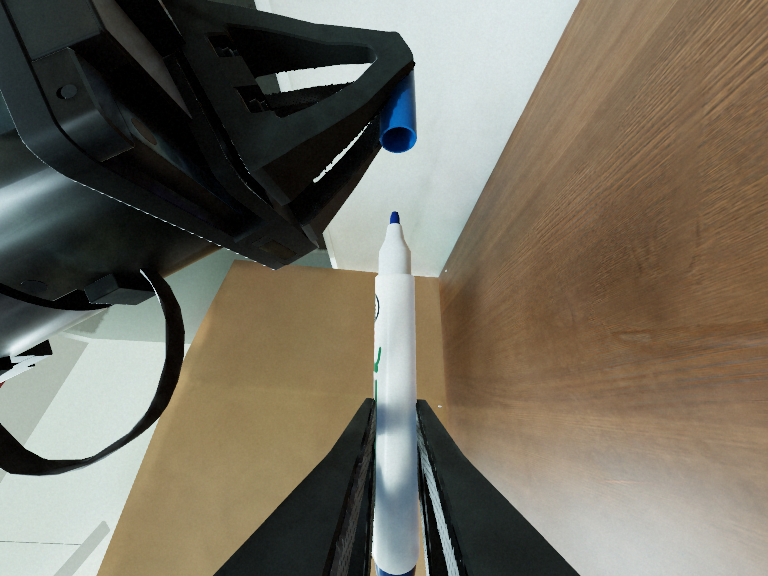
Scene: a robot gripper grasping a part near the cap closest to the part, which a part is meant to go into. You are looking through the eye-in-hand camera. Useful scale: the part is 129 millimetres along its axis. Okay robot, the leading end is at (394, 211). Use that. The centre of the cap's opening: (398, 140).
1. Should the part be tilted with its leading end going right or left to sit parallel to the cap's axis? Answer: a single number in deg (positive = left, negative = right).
0.6
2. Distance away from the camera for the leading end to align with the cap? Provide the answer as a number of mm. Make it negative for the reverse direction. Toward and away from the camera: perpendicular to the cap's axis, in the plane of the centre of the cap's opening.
-3.1
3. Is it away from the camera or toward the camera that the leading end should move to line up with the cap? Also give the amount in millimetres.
Toward, 3.1 mm
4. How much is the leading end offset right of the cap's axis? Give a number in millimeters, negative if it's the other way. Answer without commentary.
-1.9
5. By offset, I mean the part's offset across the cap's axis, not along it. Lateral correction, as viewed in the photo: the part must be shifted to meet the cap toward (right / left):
Right
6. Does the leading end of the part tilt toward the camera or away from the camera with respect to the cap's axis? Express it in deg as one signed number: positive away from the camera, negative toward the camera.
0.4
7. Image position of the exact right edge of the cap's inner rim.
(414, 139)
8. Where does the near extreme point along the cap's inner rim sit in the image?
(398, 127)
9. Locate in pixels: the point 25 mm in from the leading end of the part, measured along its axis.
(394, 270)
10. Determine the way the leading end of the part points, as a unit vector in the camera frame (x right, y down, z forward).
[0.01, -0.99, 0.14]
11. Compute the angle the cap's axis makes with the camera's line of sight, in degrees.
50.3°
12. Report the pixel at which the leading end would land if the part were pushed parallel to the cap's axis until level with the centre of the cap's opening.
(394, 146)
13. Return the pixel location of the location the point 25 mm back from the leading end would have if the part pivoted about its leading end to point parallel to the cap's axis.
(395, 270)
